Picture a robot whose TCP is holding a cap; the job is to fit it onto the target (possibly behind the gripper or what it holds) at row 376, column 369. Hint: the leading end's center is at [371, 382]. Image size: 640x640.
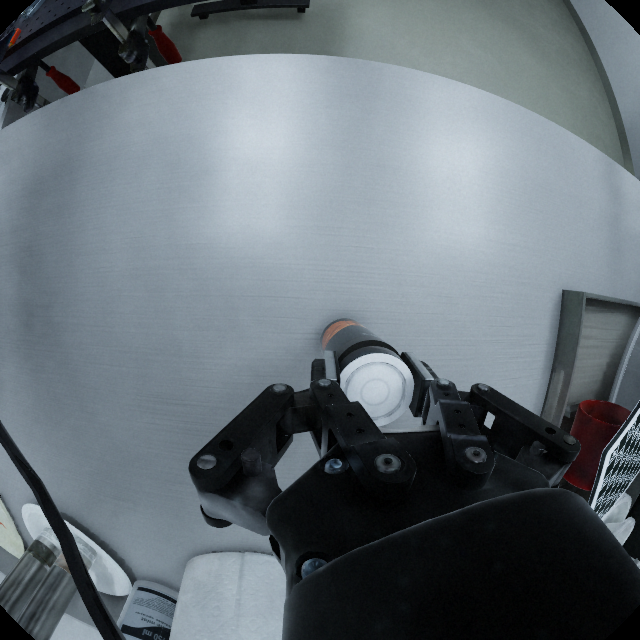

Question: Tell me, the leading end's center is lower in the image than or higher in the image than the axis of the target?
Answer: lower
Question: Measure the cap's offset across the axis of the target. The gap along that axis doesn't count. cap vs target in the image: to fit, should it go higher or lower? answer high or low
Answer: high
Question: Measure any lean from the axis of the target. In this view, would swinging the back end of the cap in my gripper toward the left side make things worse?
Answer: Yes
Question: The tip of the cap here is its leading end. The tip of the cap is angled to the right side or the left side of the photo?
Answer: It is angled to the right side.
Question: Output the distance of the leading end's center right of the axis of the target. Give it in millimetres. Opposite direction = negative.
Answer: +0.3
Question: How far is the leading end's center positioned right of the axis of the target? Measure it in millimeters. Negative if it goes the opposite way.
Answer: +0.3
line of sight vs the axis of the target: 24°
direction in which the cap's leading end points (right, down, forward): [0.00, -0.19, 0.98]
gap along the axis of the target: 3.2 mm
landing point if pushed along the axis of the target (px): [369, 380]
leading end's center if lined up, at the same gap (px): [370, 378]
